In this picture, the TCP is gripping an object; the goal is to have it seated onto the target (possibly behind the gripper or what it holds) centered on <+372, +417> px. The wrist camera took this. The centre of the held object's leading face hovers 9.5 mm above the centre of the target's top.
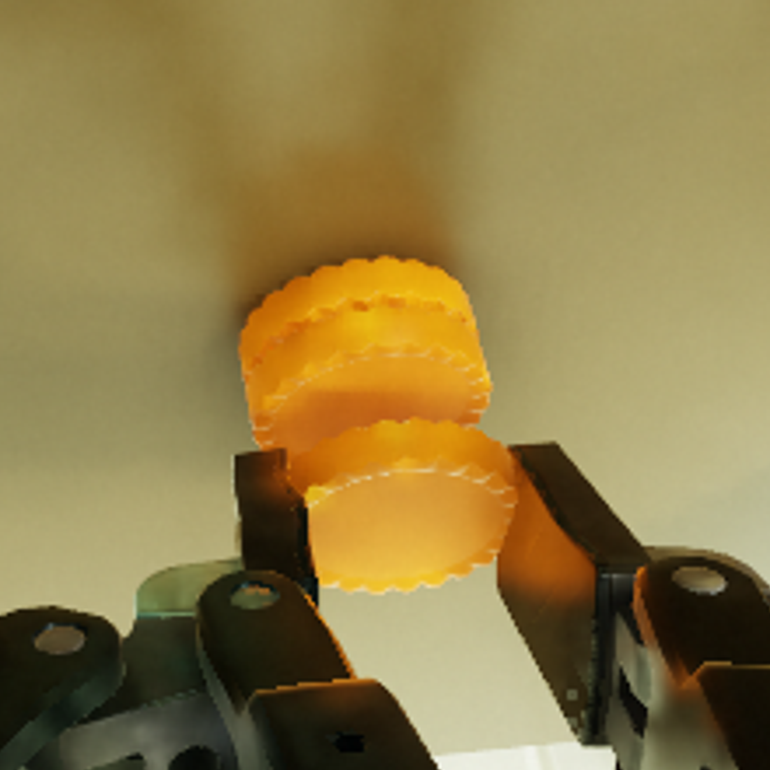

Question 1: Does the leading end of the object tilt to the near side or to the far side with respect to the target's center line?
Far side
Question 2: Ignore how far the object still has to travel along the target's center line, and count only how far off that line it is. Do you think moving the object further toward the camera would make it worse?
No
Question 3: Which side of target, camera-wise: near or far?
Far.
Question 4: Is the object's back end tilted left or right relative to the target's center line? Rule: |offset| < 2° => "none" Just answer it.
Left
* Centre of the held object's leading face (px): x=392, y=489
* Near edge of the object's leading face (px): x=377, y=419
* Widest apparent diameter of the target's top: 243 px
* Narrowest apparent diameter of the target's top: 124 px
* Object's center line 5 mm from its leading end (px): x=398, y=522
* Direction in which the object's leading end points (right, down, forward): [-0.04, -0.79, 0.61]
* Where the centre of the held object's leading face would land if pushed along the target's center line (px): x=378, y=428
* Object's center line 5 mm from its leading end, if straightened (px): x=400, y=523
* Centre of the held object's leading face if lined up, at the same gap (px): x=386, y=479
